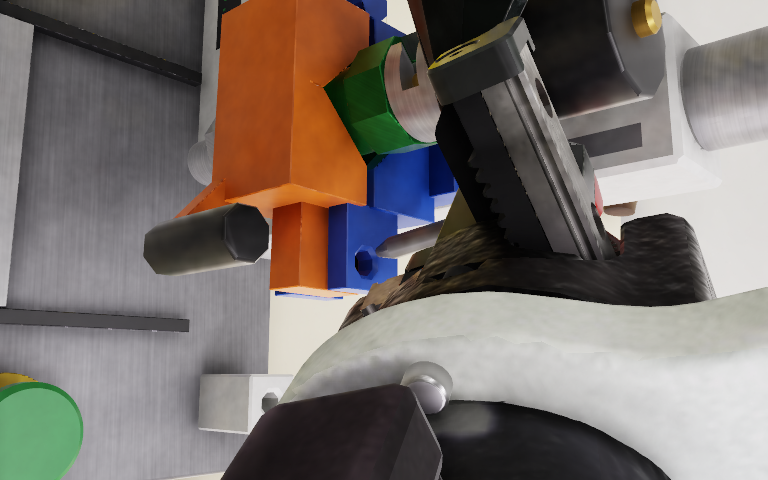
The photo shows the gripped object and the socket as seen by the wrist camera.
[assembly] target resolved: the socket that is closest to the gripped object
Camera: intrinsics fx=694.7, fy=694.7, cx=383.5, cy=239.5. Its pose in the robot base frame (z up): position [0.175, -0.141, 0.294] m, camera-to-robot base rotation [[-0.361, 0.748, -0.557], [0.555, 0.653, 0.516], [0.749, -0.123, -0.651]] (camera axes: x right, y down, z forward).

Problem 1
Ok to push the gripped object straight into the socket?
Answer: Not yet. Swing the gripped object's rear end 8° down in the image and 14° toward the camera, pivoting on its leading end. Shift the gripped object 2.3 mm down in the image and 2.4 mm toward the camera. Then push it straight in.
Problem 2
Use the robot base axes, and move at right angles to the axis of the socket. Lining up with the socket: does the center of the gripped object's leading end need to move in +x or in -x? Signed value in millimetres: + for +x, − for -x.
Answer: 3.3
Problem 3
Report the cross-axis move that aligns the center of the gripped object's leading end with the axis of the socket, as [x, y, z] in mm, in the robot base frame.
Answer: [3.3, 0.0, 0.0]
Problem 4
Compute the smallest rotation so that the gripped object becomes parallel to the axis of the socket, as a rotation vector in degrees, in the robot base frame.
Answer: [4, 16, 0]
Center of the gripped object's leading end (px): (377, 252)
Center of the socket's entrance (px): (366, 262)
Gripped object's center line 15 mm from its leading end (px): (423, 238)
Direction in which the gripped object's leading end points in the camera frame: [-0.86, 0.28, 0.44]
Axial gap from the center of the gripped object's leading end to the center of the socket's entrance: 2.3 mm
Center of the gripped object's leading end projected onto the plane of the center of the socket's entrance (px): (371, 253)
